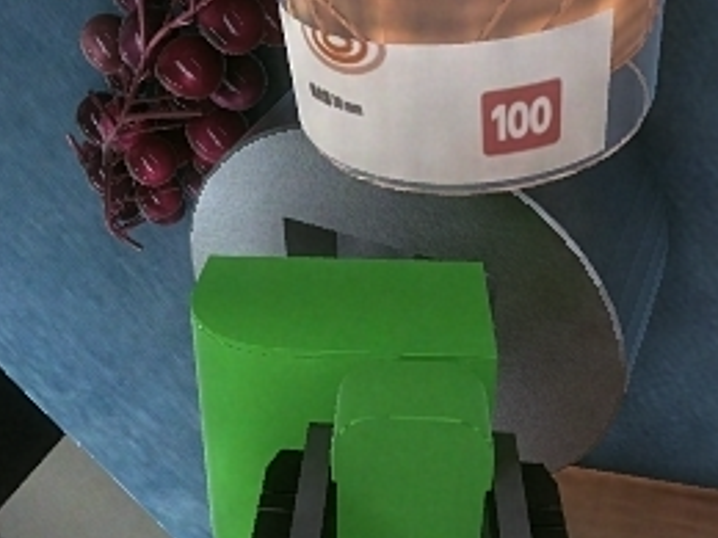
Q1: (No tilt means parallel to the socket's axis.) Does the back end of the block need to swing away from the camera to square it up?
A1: Yes
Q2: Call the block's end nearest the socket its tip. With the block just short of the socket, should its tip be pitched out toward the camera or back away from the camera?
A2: Out toward the camera
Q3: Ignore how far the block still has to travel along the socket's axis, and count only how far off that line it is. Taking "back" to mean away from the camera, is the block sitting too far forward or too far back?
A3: too far forward
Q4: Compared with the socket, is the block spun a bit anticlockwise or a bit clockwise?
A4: anticlockwise
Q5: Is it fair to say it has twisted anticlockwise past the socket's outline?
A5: Yes
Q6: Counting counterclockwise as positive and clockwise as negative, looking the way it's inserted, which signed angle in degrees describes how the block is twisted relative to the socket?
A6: 2.4°
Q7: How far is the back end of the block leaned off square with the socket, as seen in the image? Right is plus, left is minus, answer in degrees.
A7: 14.3°
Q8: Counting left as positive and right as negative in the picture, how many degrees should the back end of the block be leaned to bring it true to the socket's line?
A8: 14.3°
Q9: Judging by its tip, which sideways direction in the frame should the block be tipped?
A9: Right
